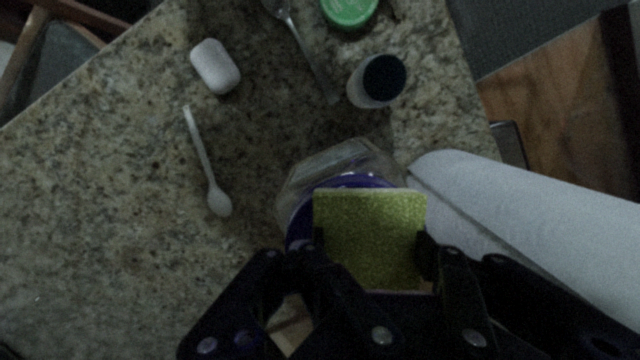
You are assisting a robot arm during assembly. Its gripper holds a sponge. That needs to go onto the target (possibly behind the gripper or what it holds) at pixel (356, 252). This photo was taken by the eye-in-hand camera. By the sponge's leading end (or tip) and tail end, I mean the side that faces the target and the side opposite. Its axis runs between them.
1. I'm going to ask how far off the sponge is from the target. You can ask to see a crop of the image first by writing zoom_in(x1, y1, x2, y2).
zoom_in(210, 110, 460, 360)
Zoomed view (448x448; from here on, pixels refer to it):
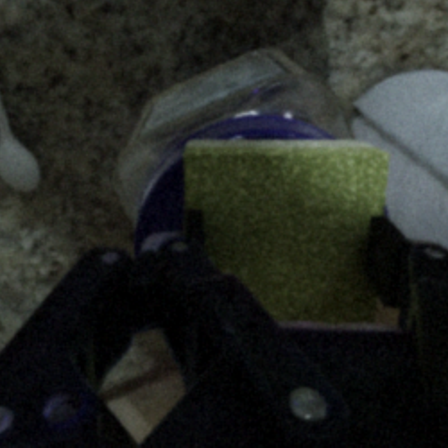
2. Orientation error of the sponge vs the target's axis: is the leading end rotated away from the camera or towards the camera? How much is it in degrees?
5° away
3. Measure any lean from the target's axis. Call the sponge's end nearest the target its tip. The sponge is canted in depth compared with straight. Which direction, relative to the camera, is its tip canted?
Away from the camera
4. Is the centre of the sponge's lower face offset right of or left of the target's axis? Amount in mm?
1.1 mm right
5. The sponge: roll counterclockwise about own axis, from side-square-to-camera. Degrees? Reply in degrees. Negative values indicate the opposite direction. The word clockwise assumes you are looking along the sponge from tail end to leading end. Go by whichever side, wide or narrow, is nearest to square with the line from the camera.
-16
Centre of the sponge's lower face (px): [270, 274]
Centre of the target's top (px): [262, 254]
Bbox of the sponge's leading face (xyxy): [185, 138, 366, 393]
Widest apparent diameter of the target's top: 257 px
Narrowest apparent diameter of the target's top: 221 px
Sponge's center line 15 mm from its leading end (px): [276, 296]
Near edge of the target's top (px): [234, 136]
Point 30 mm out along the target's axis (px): [273, 302]
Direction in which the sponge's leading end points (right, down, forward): [0.01, -0.20, 0.98]
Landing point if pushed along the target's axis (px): [265, 255]
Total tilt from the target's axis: 5°
